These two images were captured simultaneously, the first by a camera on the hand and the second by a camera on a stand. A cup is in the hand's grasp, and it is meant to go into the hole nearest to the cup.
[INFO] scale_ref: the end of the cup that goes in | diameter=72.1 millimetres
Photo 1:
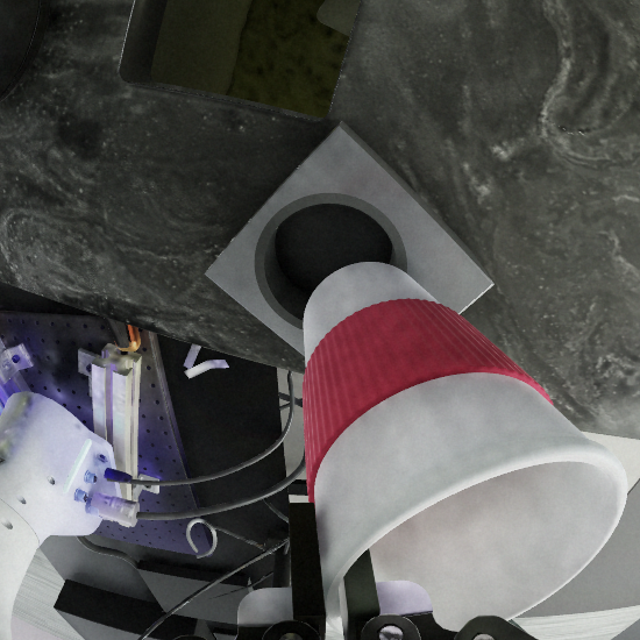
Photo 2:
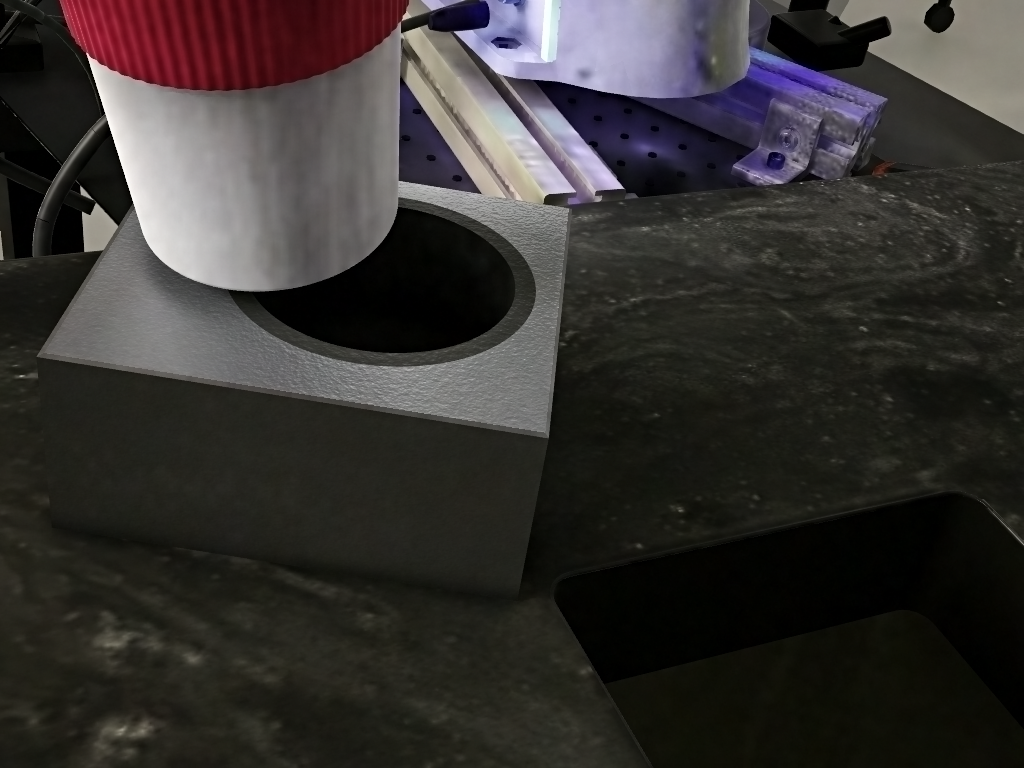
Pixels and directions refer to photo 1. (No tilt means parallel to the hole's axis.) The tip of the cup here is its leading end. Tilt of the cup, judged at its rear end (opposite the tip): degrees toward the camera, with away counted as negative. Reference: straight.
3°

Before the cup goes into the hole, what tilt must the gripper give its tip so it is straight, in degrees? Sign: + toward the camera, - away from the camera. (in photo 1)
+3°

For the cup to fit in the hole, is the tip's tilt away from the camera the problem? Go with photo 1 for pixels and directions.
Yes

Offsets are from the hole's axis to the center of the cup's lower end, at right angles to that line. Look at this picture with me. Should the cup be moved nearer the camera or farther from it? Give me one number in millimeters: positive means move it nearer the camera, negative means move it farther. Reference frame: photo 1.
+24.9 mm

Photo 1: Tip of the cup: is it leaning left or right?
Left.

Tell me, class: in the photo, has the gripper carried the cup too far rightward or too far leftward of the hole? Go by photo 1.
It has carried it too far rightward.

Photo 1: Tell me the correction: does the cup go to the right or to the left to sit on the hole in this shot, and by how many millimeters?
To the left, 20.4 millimeters

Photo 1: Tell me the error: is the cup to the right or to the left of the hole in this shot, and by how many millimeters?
To the right, 20.4 millimeters
